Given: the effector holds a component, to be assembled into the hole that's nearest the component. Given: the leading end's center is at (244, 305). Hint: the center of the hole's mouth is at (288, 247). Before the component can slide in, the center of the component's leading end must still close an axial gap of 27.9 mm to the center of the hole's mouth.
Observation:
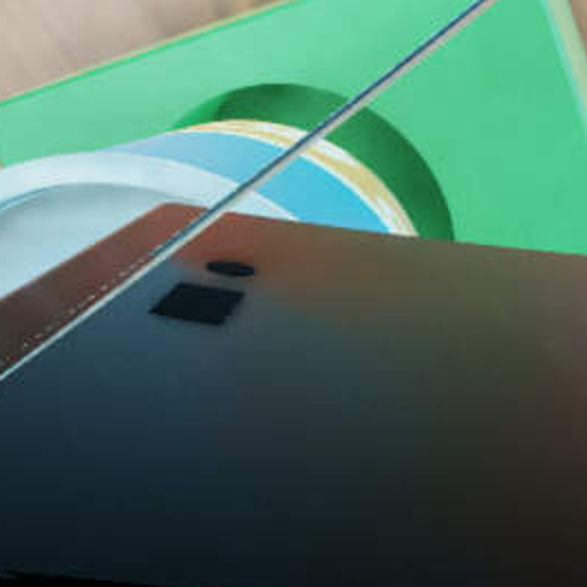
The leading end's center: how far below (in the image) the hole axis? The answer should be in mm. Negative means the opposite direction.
1

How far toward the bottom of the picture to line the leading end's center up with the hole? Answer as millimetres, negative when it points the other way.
-1

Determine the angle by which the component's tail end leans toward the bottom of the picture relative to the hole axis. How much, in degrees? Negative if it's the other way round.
-10

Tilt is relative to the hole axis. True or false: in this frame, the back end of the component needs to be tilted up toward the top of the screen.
False

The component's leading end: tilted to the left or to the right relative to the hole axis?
left

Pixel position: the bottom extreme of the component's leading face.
(242, 477)

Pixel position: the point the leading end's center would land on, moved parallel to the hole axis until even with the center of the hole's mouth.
(288, 251)
